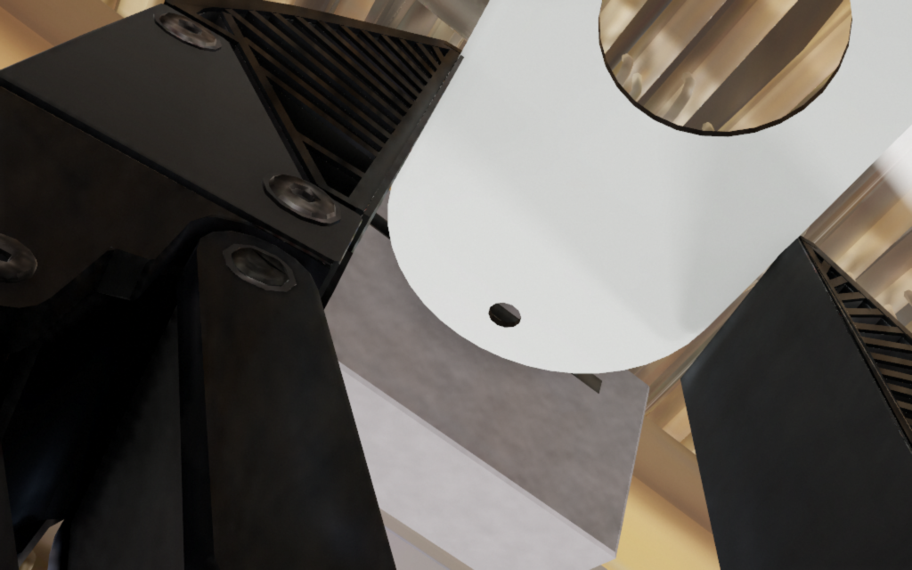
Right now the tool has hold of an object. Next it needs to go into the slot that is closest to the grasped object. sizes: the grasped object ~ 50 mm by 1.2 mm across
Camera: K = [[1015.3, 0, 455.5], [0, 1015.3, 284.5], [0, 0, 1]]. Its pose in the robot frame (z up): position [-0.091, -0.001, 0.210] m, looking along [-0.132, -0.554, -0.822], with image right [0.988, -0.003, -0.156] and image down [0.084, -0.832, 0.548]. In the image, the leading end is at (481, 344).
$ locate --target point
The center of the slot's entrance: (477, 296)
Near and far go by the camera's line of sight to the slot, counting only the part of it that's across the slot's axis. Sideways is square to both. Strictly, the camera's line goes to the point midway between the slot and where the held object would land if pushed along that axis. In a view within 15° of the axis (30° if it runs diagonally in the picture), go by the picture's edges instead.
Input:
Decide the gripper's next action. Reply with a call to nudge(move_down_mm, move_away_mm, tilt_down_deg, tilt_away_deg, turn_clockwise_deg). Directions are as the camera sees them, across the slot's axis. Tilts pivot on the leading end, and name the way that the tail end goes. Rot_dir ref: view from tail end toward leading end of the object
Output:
nudge(-7.1, 27.0, 12, 2, 0)
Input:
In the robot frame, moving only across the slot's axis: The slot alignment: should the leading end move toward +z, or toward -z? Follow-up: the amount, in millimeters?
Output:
27.0 mm -z
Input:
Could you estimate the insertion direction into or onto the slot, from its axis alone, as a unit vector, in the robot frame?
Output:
[-0.61, -0.77, -0.22]
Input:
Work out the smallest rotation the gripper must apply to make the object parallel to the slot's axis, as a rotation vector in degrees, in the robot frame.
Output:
[4, 0, -11]
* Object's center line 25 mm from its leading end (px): (556, 245)
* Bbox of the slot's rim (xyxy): [366, 211, 579, 376]
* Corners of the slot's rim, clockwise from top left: (372, 211), (579, 365), (576, 376), (366, 221)
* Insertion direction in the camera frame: [-0.56, 0.47, 0.68]
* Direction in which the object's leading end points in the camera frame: [-0.41, 0.60, 0.68]
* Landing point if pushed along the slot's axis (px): (417, 391)
